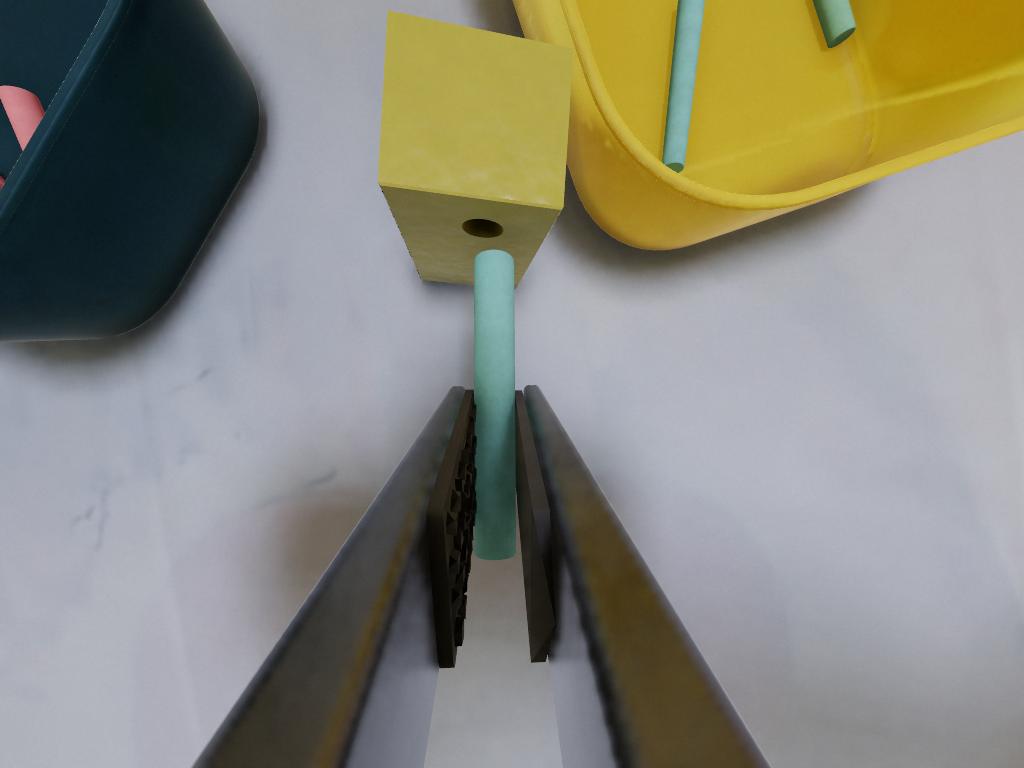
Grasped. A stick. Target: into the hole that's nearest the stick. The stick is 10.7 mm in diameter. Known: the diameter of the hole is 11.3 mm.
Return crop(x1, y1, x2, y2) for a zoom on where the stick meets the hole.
crop(330, 180, 590, 440)
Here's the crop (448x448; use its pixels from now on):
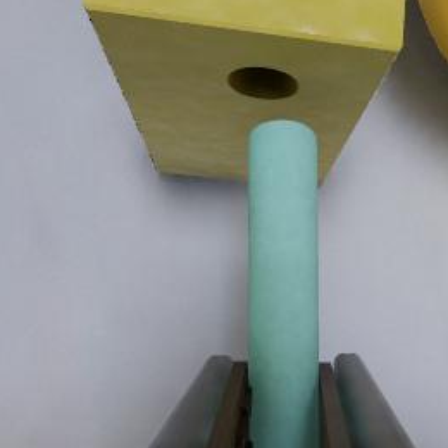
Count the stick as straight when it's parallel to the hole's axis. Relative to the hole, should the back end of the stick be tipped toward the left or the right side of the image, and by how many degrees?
Toward the left side, 3 degrees
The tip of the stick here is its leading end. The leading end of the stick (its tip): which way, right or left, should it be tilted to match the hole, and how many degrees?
Right, 3°
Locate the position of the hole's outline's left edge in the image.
[227, 80]
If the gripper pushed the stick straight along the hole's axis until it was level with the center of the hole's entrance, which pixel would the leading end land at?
[286, 81]
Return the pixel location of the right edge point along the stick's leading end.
[317, 140]
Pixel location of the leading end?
[282, 139]
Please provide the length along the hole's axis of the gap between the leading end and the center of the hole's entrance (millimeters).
9.0 mm
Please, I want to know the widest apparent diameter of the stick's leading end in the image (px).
69 px
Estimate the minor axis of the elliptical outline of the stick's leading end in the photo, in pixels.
39 px
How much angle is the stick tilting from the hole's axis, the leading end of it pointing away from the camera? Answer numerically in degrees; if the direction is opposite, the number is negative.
+13
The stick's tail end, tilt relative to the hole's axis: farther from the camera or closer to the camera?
closer
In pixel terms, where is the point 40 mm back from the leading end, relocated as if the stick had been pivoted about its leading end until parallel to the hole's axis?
[267, 394]
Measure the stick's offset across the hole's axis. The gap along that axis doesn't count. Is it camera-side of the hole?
Yes.
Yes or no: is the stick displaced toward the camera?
Yes
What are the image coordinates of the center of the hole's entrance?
[263, 84]
